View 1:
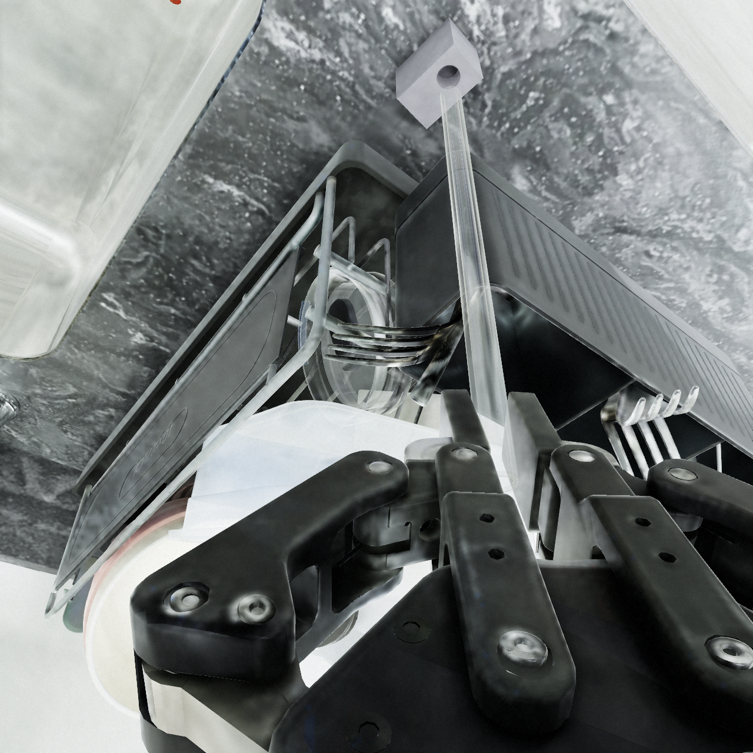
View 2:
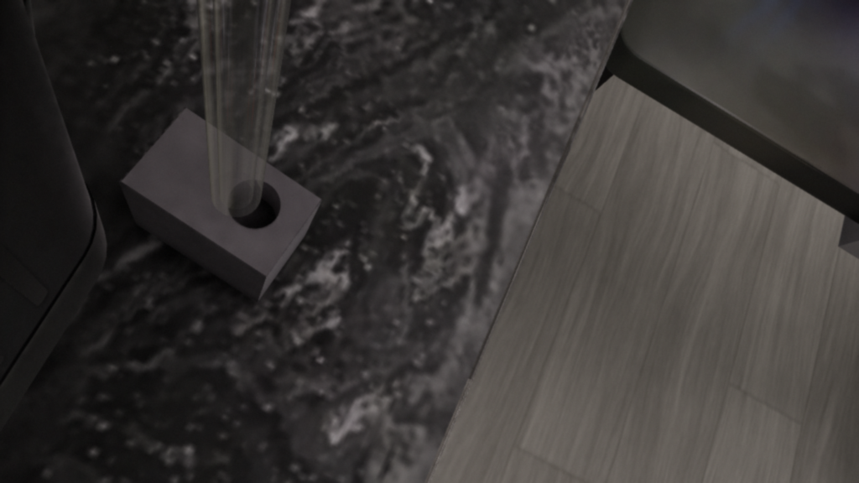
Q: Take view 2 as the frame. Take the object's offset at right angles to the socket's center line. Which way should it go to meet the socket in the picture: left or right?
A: Right
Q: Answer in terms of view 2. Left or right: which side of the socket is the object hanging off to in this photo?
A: left
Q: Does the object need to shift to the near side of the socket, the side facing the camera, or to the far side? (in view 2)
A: far
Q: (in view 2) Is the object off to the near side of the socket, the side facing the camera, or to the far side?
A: near
